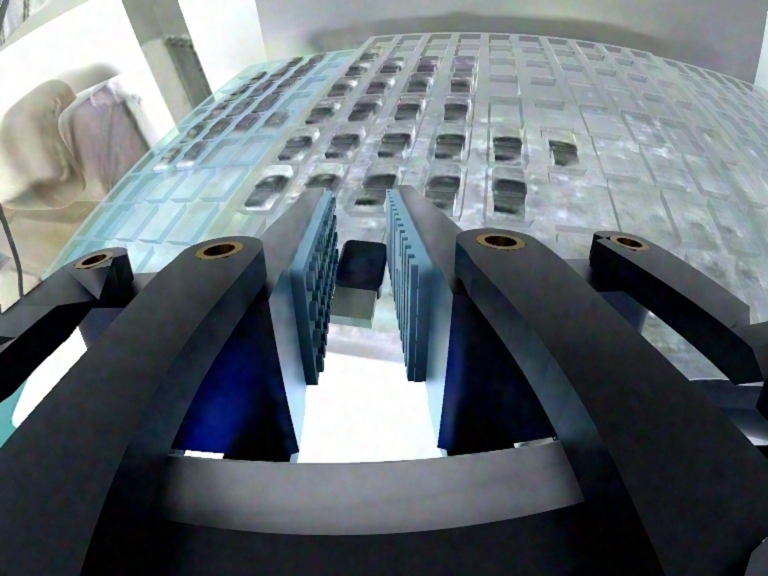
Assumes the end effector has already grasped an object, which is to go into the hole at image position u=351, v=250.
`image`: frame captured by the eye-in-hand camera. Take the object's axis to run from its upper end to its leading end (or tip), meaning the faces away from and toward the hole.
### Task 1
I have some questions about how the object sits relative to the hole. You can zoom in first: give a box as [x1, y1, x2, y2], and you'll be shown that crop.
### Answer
[240, 170, 550, 480]
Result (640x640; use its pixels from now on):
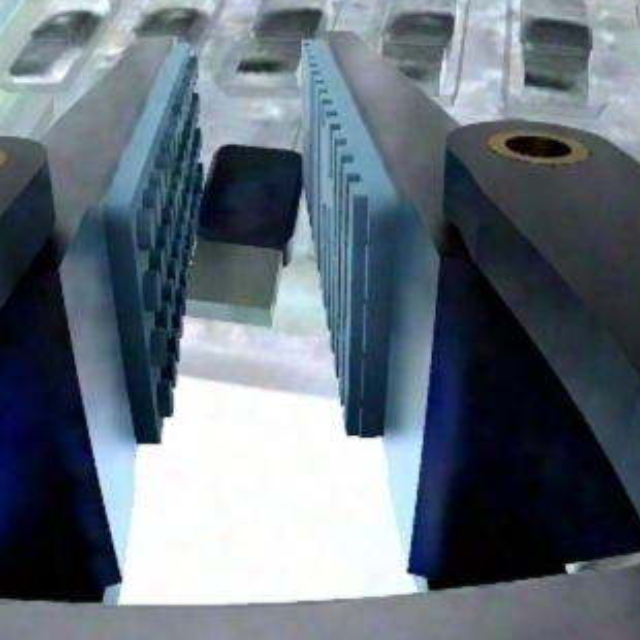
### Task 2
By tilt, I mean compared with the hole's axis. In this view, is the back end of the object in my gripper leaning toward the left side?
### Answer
No
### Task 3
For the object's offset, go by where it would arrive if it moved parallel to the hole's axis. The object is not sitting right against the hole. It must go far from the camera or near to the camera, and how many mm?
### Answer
Far from the camera, by 22.6 mm.
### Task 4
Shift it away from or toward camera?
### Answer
Away
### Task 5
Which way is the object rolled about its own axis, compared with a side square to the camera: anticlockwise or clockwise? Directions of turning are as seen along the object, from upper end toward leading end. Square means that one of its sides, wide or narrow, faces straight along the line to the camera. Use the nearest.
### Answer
clockwise
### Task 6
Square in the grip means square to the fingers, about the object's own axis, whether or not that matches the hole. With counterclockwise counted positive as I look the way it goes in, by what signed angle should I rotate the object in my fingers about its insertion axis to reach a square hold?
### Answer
11°
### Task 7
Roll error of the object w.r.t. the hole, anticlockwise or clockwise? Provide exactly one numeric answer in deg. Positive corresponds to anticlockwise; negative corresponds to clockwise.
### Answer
5
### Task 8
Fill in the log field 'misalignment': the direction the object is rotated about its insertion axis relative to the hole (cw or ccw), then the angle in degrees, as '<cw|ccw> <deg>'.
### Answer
ccw 5
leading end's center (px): (247, 245)
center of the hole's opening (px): (229, 166)
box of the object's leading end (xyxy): [187, 172, 305, 332]
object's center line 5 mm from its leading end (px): (245, 223)
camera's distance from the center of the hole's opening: 13.5 cm
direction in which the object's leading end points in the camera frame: [-0.01, 0.62, 0.79]
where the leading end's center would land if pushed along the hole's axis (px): (254, 267)
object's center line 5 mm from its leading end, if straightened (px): (240, 224)
